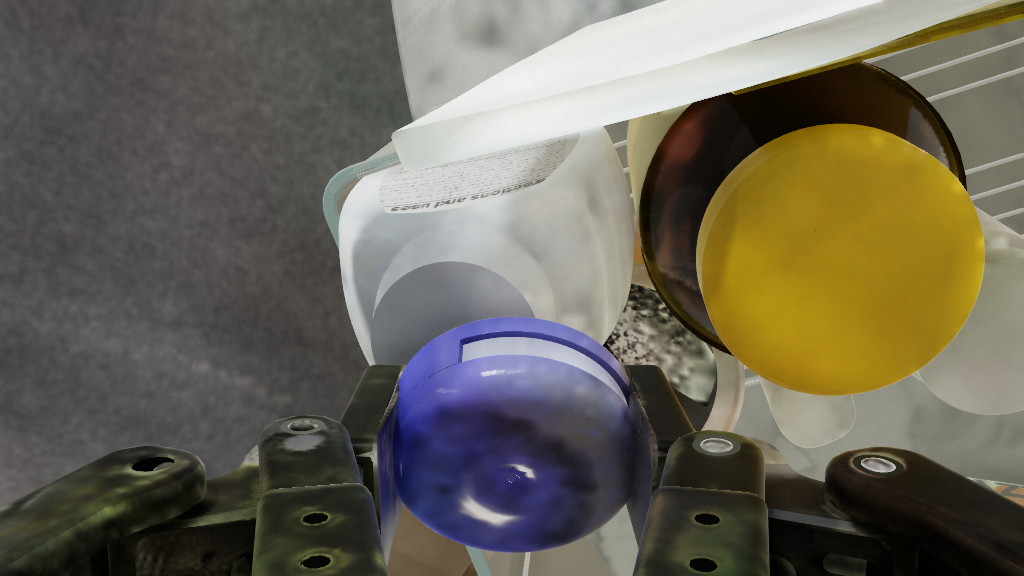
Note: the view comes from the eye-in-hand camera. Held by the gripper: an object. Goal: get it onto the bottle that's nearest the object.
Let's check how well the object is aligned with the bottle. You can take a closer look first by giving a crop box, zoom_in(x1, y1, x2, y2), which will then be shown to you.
zoom_in(250, 26, 800, 576)
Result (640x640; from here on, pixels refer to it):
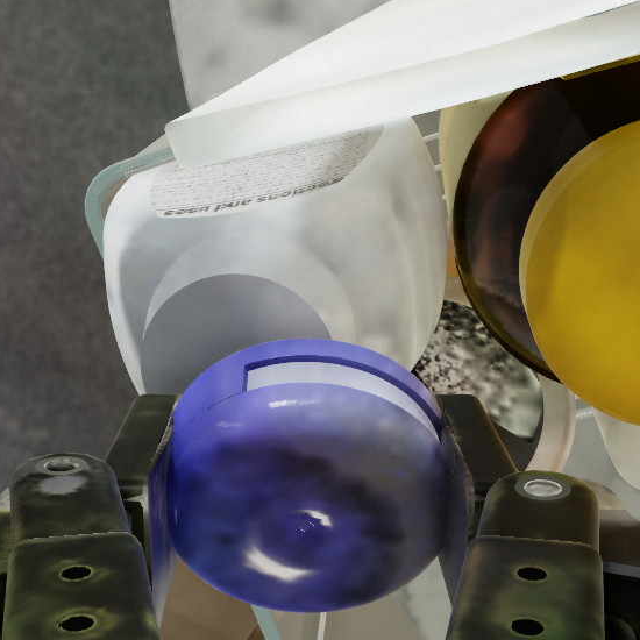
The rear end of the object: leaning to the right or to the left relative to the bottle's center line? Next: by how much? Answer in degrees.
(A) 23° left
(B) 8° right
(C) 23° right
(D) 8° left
B
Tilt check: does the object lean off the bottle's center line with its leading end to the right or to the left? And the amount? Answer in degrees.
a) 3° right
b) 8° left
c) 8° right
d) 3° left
b
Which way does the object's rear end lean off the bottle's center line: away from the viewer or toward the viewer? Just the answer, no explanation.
away
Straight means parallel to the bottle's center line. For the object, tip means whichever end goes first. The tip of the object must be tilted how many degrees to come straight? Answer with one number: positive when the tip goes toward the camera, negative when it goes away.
-15°
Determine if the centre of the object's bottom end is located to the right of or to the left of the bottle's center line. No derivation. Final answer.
right
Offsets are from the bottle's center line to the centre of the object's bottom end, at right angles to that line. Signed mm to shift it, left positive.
13 mm
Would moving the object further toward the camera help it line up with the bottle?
Yes
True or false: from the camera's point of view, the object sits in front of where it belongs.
False
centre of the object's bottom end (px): (307, 447)
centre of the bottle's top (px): (237, 369)
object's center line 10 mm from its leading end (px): (306, 498)
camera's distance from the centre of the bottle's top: 17.0 cm
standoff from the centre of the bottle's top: 12 mm
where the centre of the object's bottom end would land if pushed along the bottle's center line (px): (314, 413)
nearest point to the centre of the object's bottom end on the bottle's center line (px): (226, 400)
